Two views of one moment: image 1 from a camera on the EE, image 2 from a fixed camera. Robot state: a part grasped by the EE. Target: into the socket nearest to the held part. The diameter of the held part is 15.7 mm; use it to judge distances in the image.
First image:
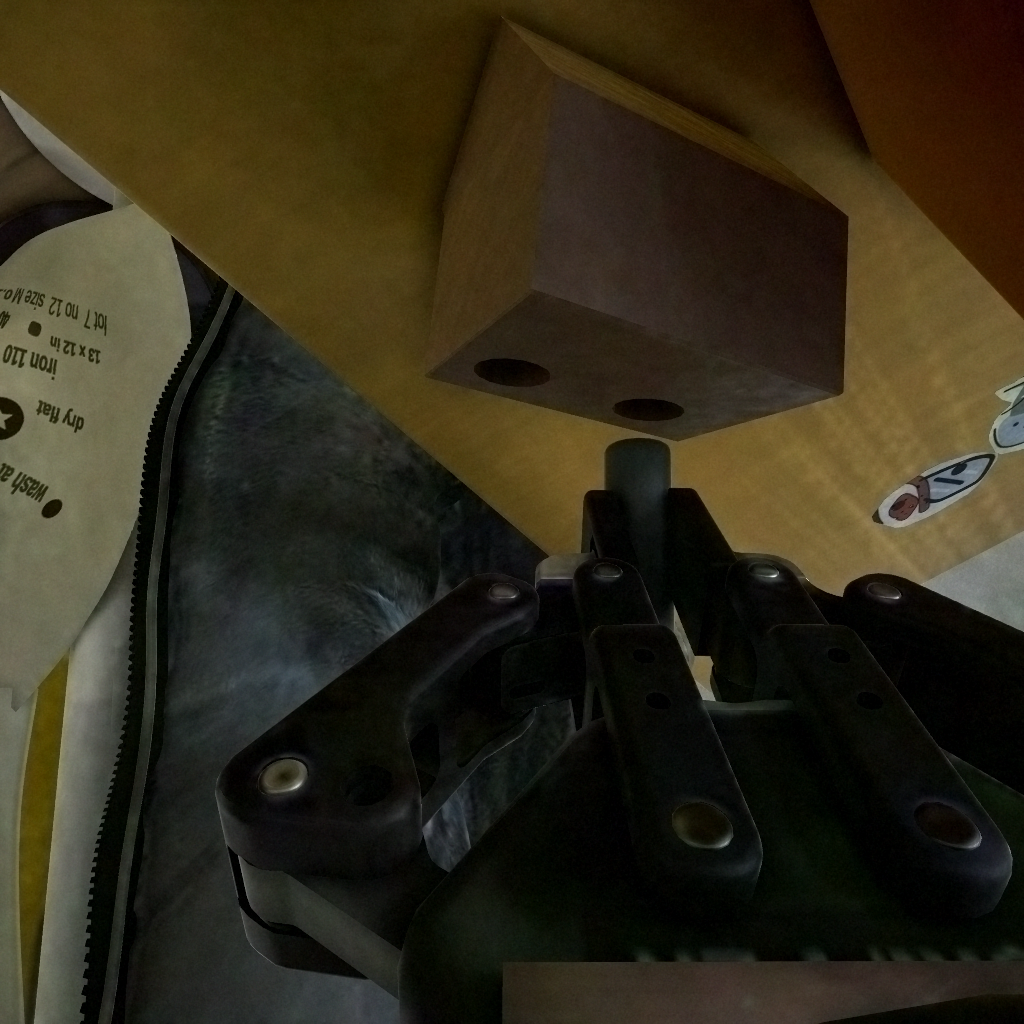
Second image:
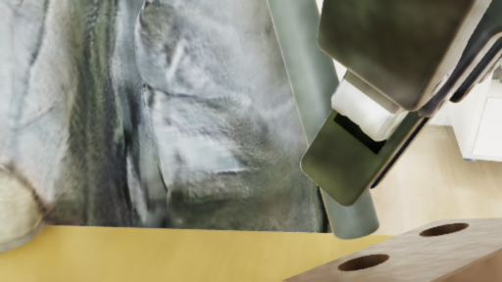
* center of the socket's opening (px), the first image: (647, 410)
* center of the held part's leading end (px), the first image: (637, 446)
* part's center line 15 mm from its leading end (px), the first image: (638, 506)
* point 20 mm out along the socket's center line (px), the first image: (642, 490)
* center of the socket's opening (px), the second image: (363, 262)
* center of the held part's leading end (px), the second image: (357, 233)
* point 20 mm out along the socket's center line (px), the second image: (345, 203)
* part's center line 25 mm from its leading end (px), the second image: (337, 161)
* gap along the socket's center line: 9.2 mm
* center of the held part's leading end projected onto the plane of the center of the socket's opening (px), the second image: (365, 260)
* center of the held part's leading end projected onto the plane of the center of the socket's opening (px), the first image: (640, 409)
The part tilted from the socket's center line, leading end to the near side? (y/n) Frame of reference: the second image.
no
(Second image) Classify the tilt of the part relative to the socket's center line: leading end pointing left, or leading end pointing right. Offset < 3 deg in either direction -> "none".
none
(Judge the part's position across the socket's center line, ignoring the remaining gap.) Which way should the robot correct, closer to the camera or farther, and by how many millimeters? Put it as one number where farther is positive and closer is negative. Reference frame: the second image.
-1.7 mm
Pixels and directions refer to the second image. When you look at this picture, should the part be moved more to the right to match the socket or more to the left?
left
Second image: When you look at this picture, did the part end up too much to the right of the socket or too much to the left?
right
